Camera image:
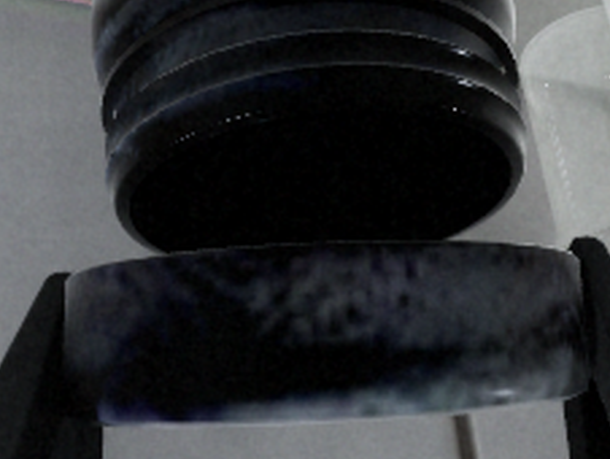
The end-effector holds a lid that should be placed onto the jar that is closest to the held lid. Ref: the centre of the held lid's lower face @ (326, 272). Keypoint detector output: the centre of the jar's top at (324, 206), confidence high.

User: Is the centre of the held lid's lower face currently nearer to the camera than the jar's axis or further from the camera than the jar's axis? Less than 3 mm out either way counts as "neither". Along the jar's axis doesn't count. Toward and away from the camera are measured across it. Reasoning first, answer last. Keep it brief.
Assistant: Leading end at (326, 272), jar at (324, 206)
Gap along the axis ≈ 11.2 mm
Pushed straight on, it lands at (318, 196)
Its miss has a component of 10.7 px nearer to the camera
Scale that way ≈ 2.9 px/mm
Offset = 10.7 / 2.9 = 3.7 mm
=> Nearer

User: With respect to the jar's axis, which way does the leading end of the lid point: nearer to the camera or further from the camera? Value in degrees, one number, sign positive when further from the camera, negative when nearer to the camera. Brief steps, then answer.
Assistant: If it were straight, the lid would be seen about 71° from end-on
It's seen about 85° from end-on
Its rear end leans 85 - 71 = 14° further from the camera, so its leading end points nearer to the camera
=> -14

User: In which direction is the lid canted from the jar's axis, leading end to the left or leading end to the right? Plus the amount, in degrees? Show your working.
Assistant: Leading end at (326, 272)
10 mm back along its center line: (329, 350)
If it were straight, that would be at (334, 347)
The difference has a component of 5.7 px to the left
At about 7.81 px/mm, that's 5.7 / 7.81 = 0.7 mm
Its rear end leans asin(0.7 / 10) = 4° that way, so its leading end points to the right
=> 4° right

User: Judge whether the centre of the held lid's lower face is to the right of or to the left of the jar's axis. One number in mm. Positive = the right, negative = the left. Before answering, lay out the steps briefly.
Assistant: Leading end at (326, 272), jar at (324, 206)
Gap along the axis ≈ 11.2 mm
Pushed straight on, it lands at (318, 196)
Its miss has a component of 5.1 px to the left
Scale that way ≈ 7.16 px/mm
Offset = 5.1 / 7.16 = 0.7 mm
=> -0.7
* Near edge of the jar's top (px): (314, 102)
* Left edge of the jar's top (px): (117, 229)
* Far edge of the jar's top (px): (331, 273)
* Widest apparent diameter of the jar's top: 414 px
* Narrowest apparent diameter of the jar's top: 169 px
